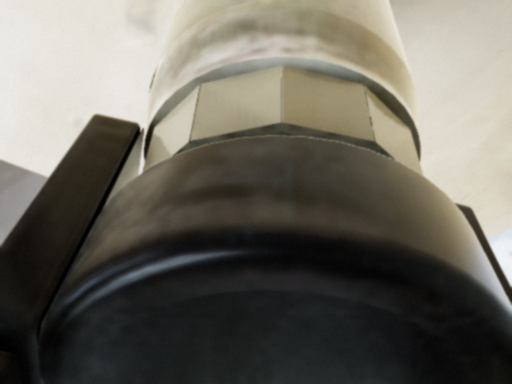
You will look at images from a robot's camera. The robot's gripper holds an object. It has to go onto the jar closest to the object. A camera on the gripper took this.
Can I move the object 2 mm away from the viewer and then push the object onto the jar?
Not yet. Swing the object's back end 13 degrees away from the viewer, pivoting on its leading end. Then make that move, and push it straight on.
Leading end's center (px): (277, 296)
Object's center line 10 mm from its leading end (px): (277, 367)
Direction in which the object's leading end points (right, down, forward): [0.05, -0.59, 0.80]
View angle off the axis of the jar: 55 degrees
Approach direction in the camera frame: [0.03, -0.76, 0.65]
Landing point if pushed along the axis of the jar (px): (278, 226)
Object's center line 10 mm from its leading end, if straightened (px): (277, 377)
